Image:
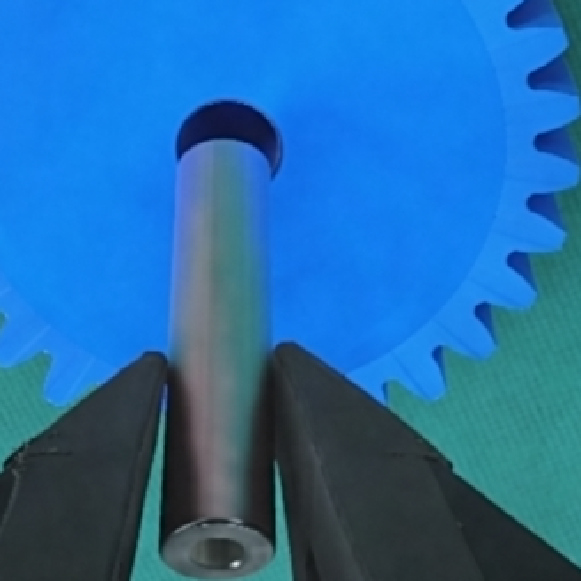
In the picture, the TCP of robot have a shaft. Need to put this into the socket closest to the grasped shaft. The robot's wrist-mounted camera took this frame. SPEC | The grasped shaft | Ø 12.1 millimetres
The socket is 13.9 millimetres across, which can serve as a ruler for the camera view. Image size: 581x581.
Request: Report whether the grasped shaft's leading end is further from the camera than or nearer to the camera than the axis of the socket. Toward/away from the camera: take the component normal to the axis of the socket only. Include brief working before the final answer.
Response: Leading end at (223,169), socket at (229,149)
Gap along the axis ≈ 12.9 mm
Pushed straight in, it lands at (232,134)
Its miss has a component of 15.7 px nearer to the camera
Scale that way ≈ 6.73 px/mm
Offset = 15.7 / 6.73 = 2.3 mm
Answer: nearer

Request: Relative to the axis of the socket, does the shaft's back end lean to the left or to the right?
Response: right

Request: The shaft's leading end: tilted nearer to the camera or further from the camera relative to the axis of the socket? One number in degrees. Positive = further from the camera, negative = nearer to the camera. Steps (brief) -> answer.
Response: Leading end at (223,169)
50 mm back along its center line: (217,523)
If it were straight, that would be at (175,367)
The difference has a component of 169.1 px further from the camera
At about 8.74 px/mm, that's 169.1 / 8.74 = 19.3 mm
Its back end leans asin(19.3 / 50) = 23° that way, so its leading end points nearer to the camera
Answer: -23
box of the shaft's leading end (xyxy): [177, 137, 270, 201]
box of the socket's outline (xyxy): [179, 102, 279, 196]
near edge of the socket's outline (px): (240,103)
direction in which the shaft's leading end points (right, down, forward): [-0.03, -0.65, 0.76]
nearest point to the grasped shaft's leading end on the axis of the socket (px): (220,186)
